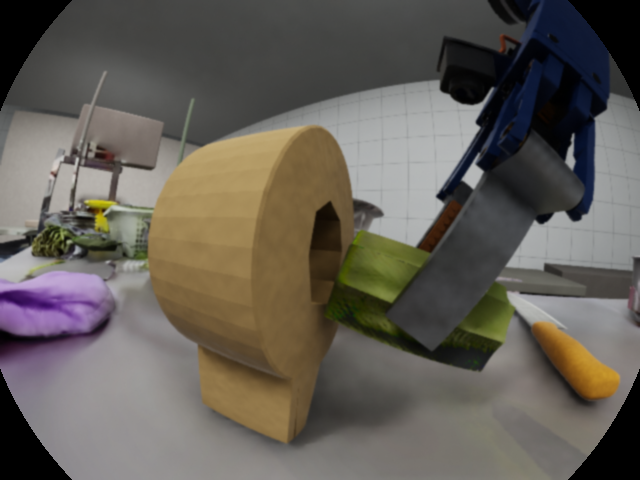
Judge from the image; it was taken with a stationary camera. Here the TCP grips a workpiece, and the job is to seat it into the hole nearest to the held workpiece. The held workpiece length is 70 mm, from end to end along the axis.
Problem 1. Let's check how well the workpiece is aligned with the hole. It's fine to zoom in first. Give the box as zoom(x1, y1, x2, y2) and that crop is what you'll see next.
zoom(220, 110, 580, 470)
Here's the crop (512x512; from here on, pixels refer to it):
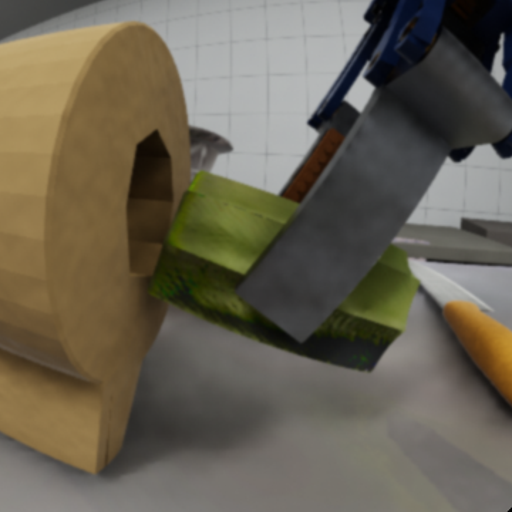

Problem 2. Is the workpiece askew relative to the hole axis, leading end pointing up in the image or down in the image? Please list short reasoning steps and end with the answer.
Leading end at (174, 233)
50 mm back along its center line: (329, 292)
If it were straight, that would be at (347, 248)
The difference has a component of 48.0 px down in the image
At about 3.5 px/mm, that's 48.0 / 3.5 = 13.7 mm
Its back end leans asin(13.7 / 50) = 16° that way, so its leading end points up in the image
Answer: up

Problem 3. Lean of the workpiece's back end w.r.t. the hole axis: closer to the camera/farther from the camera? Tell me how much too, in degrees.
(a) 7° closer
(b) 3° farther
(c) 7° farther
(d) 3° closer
c

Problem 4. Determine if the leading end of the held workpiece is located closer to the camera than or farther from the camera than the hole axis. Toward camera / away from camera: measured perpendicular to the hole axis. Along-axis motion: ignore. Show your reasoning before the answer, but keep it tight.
Leading end at (174, 233), hole at (153, 206)
Gap along the axis ≈ 5.6 mm
Pushed straight in, it lands at (156, 231)
Its miss has a component of 5.5 px farther from the camera
Scale that way ≈ 1.03 px/mm
Offset = 5.5 / 1.03 = 5.3 mm
Answer: farther
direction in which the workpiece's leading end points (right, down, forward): [-0.90, -0.35, 0.25]
